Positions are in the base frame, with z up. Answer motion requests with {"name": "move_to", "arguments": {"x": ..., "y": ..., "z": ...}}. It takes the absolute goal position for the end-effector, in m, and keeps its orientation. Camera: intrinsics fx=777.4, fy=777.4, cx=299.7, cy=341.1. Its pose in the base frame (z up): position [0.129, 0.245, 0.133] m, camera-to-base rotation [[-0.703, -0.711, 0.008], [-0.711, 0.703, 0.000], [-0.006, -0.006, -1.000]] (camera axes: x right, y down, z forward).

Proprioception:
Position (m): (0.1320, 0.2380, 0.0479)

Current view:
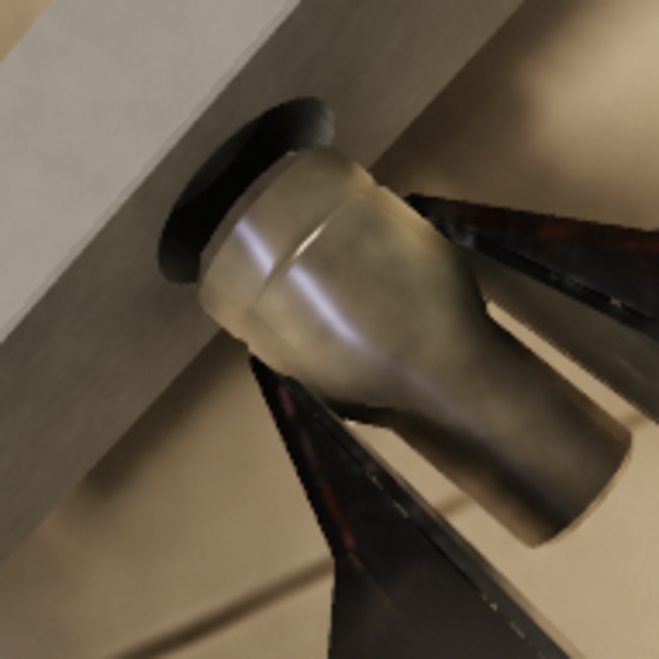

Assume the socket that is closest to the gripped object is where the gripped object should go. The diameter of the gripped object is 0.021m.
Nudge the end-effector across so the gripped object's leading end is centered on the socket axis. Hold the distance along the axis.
{"name": "move_to", "arguments": {"x": 0.1323, "y": 0.2369, "z": 0.0491}}
